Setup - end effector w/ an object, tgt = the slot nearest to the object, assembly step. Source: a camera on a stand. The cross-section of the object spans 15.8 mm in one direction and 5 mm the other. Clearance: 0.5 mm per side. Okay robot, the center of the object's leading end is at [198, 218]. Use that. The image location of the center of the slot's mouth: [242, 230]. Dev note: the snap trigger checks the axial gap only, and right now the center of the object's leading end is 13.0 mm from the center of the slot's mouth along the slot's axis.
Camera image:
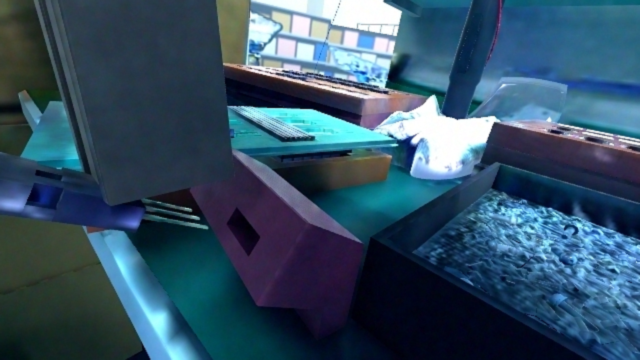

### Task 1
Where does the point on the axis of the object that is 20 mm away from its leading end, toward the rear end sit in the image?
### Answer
[101, 199]

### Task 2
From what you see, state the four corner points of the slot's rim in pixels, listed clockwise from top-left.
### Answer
[236, 207], [260, 237], [248, 256], [226, 223]

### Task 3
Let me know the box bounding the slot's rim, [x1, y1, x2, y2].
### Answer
[226, 207, 260, 256]

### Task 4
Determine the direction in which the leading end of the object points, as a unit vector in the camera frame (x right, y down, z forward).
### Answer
[0.64, 0.28, 0.71]

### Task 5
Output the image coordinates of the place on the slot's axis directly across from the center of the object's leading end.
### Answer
[198, 217]

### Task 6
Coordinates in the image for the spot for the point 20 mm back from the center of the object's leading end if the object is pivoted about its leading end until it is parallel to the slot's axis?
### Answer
[104, 191]

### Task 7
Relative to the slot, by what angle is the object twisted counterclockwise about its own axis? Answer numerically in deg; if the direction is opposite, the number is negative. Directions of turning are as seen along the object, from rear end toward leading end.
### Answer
+7

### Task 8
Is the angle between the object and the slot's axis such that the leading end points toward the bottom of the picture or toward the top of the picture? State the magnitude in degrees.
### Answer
4 deg up
